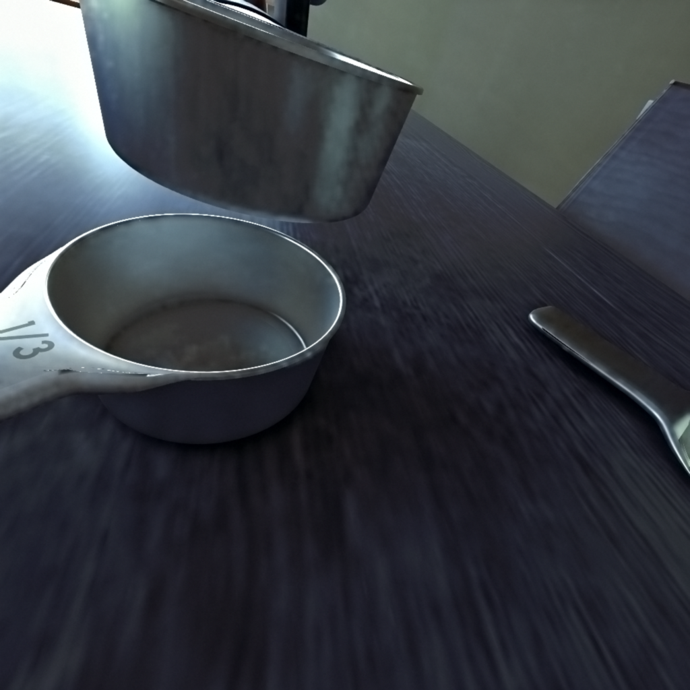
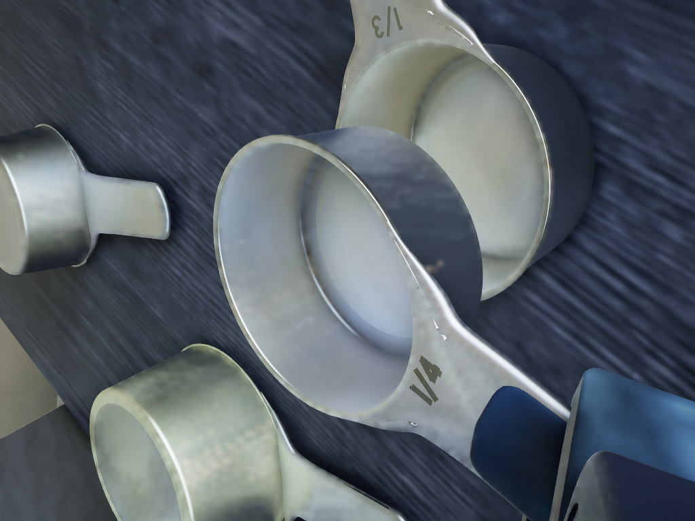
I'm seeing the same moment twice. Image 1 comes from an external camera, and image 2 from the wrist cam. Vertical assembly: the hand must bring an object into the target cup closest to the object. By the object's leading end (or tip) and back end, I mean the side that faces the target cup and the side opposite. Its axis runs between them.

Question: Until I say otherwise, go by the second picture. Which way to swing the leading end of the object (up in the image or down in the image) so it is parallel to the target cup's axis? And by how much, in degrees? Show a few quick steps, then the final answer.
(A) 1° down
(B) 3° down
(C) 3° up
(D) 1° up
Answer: Leading end at (385, 245)
20 mm back along its center line: (320, 275)
If it were straight, that would be at (321, 269)
The difference has a component of 5.4 px down in the image
At about 4.84 px/mm, that's 5.4 / 4.84 = 1.1 mm
Its back end leans asin(1.1 / 20) = 3° that way, so its leading end points up in the image
Answer: B

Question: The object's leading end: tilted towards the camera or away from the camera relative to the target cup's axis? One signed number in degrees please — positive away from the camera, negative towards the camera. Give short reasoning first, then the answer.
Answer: Leading end at (385, 245)
20 mm back along its center line: (320, 275)
If it were straight, that would be at (321, 269)
The difference has a component of 2.6 px away from the camera
At about 3.14 px/mm, that's 2.6 / 3.14 = 0.8 mm
Its back end leans asin(0.8 / 20) = 2° that way, so its leading end points towards the camera
Answer: -2

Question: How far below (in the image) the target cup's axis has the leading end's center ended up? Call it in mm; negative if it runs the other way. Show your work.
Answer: Leading end at (385, 245), target cup at (428, 176)
Gap along the axis ≈ 22.6 mm
Pushed straight in, it lands at (446, 223)
Its miss has a component of 50.6 px down in the image
Scale that way ≈ 4.12 px/mm
Offset = 50.6 / 4.12 = 12.3 mm
Answer: 12.3

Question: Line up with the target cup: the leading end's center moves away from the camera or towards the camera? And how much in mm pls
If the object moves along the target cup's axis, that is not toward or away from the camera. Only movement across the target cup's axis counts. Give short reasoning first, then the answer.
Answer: The second picture: leading end at (385, 245), target cup at (428, 176)
The first picture: leading end at (252, 168), target cup at (213, 274)
Let g be the gap along the axis, d the offset away from the second picture's camera, and s the offset downward in the second picture
s ≈ 12.3 mm
In the second picture it looks 13.4 mm out along the axis: 0.64 g + 0.76 d - 0.04 s = 13.4
In the first picture it looks 23.9 mm out along the axis: 0.84 g - 0.4 d + 0.37 s = 23.9
Solving: g = 22.7 mm, d = -0.8 mm
Answer: Away, 0.8 mm
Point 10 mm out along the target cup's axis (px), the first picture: (212, 236)
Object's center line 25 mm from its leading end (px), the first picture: (270, 27)
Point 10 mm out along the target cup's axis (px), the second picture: (402, 183)
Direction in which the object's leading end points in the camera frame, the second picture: [0.70, -0.31, 0.64]
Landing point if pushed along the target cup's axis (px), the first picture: (246, 257)
